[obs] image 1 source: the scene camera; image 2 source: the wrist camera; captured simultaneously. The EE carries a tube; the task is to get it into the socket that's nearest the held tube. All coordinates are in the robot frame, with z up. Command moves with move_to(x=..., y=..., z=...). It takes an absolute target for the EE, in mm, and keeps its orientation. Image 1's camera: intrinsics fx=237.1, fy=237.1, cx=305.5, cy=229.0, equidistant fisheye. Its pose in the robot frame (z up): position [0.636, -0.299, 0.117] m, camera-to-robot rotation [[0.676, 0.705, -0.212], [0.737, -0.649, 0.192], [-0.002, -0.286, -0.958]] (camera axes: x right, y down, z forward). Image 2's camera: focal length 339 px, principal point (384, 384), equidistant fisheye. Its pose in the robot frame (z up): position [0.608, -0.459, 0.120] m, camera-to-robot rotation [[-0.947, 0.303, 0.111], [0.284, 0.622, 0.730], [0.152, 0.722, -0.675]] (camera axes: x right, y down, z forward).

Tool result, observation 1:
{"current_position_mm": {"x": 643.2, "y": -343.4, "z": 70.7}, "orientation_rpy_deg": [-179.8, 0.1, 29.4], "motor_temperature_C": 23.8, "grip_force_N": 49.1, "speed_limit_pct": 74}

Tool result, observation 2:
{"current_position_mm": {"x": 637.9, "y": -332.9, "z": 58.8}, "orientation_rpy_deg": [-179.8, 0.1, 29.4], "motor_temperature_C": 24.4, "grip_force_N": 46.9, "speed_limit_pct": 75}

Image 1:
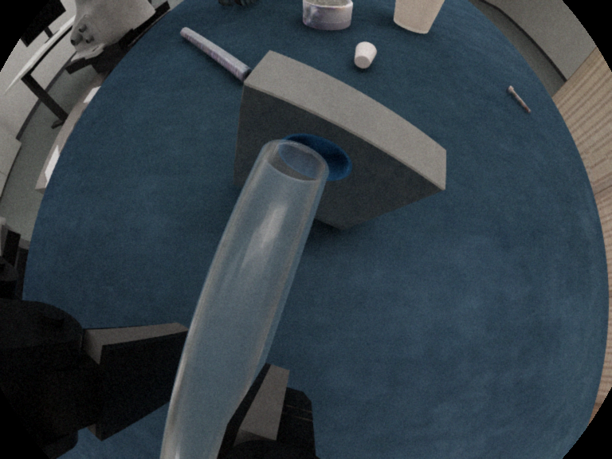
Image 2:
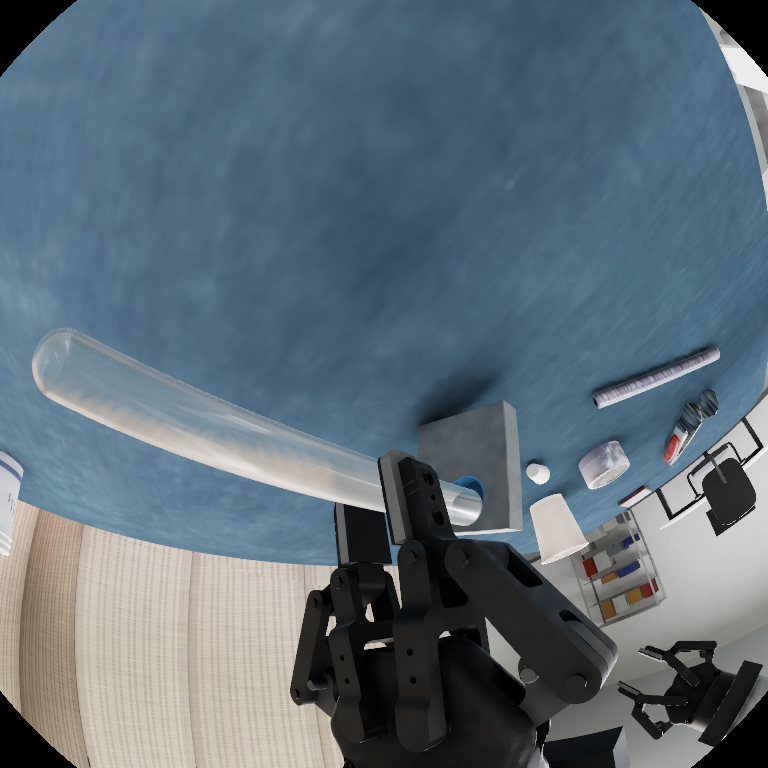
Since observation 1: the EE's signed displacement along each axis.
{"x": -5.3, "y": 10.5, "z": -11.9}
